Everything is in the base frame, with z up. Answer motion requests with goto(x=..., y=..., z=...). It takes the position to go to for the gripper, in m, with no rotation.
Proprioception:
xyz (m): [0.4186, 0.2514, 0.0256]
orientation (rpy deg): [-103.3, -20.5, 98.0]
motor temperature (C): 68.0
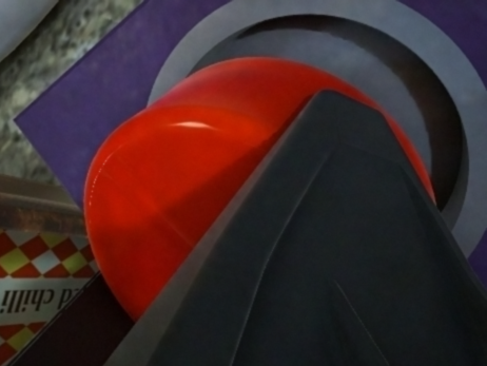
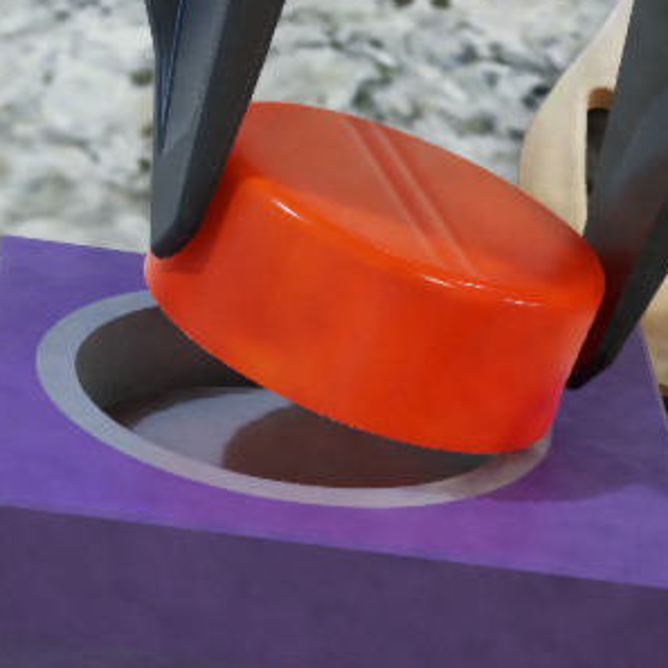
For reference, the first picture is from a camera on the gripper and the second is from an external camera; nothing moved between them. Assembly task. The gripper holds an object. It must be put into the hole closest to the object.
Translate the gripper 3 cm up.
goto(x=0.4186, y=0.2514, z=0.0556)
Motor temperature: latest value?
68.0 C
